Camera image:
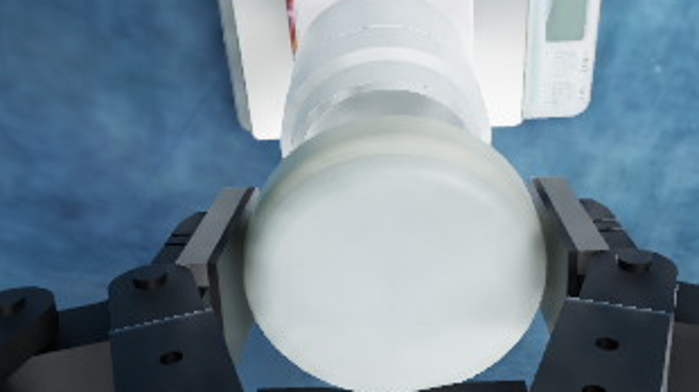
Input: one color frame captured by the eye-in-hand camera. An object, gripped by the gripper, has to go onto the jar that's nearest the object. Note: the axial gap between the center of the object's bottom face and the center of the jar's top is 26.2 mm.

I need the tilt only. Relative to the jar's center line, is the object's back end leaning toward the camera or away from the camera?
toward

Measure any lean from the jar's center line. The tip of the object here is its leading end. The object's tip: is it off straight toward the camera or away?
Away, by 6°.
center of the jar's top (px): x=387, y=168
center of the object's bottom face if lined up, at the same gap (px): x=392, y=245
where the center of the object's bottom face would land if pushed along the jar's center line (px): x=389, y=167
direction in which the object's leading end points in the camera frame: [-0.01, -0.42, 0.91]
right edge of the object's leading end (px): x=537, y=237
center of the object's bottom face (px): x=394, y=244

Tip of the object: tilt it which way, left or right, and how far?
2° to the left

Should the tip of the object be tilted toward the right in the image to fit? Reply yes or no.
no
